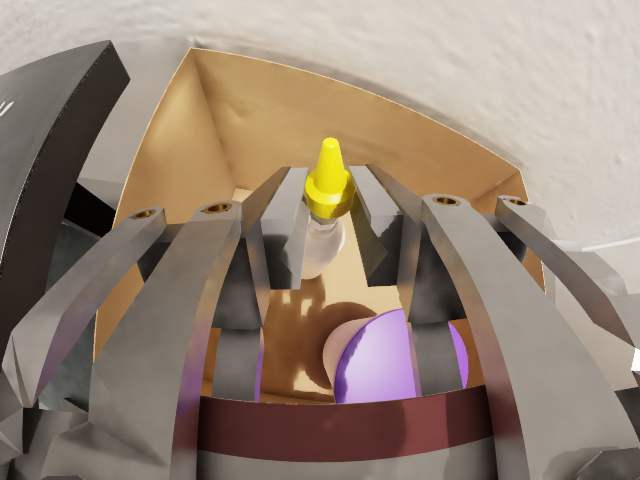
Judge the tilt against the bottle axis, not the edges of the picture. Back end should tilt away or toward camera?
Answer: toward
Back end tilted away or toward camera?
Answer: away
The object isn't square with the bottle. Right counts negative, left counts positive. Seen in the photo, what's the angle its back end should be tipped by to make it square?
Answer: -11°
